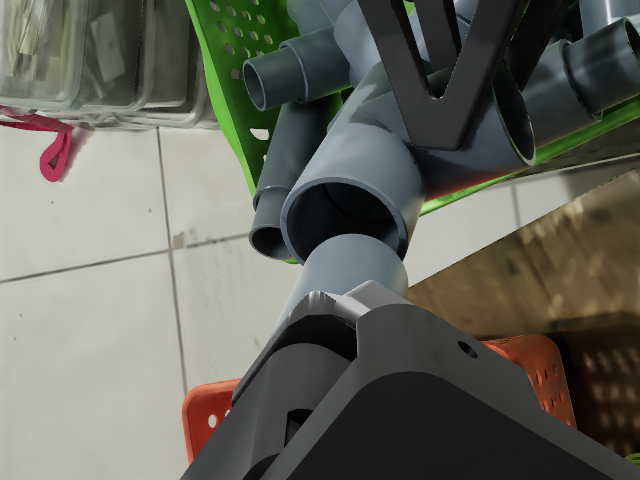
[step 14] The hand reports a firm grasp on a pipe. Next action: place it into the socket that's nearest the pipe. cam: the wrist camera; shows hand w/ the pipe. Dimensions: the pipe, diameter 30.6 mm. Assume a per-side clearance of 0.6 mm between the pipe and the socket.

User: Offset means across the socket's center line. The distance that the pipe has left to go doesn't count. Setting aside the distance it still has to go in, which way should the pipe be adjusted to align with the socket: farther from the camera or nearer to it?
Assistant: Nearer
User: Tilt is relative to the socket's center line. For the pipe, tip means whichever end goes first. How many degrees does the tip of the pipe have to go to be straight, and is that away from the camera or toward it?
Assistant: 17°, toward the camera
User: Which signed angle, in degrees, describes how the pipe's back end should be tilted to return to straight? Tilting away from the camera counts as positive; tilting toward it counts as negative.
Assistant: +17°
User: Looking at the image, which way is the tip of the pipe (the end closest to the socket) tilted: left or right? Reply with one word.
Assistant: left
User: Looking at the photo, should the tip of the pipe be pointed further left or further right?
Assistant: It should be pointed further right.
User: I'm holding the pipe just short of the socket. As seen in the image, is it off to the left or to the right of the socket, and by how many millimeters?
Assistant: To the right, 9 mm
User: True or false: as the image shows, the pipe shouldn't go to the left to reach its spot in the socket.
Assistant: False
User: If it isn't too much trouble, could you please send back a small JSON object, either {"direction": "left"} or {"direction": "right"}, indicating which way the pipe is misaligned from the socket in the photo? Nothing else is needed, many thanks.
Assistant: {"direction": "right"}
